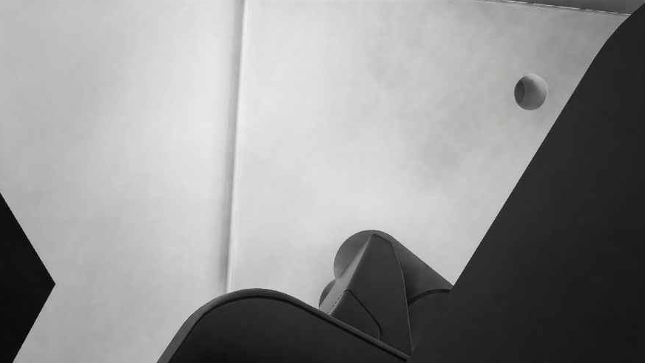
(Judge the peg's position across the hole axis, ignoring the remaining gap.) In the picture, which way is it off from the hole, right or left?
left
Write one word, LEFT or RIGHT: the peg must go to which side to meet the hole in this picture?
RIGHT
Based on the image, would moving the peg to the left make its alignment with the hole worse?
Yes
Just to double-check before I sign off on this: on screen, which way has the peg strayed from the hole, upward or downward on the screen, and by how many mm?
Upward, 18 mm
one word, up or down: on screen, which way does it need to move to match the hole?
down
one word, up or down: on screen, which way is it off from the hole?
up
